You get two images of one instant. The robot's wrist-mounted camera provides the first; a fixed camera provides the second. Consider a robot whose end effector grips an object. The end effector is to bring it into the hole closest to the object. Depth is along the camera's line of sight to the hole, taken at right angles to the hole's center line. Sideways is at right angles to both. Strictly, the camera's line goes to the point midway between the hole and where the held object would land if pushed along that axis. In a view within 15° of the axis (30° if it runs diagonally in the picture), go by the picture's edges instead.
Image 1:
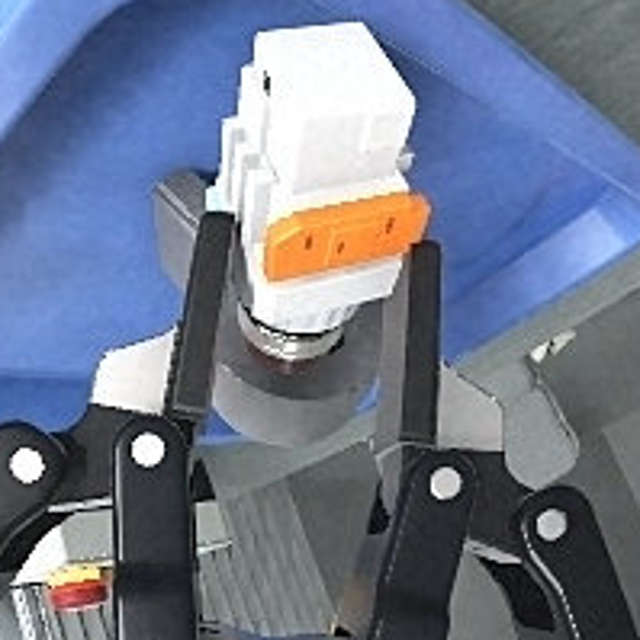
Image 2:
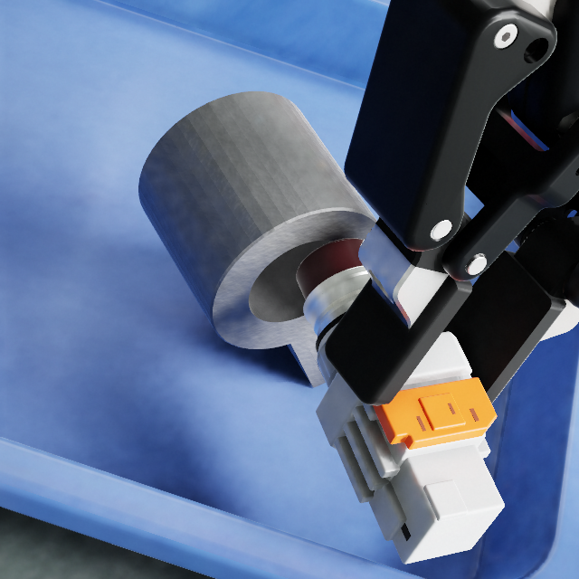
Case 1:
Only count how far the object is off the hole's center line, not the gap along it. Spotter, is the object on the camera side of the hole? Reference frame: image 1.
Yes

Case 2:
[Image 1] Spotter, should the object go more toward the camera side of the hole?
No

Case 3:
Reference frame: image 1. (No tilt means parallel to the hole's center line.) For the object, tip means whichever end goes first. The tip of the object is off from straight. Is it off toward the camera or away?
toward

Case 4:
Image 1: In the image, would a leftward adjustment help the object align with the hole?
No

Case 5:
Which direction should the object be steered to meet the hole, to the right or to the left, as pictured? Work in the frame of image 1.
It should be steered to the right.
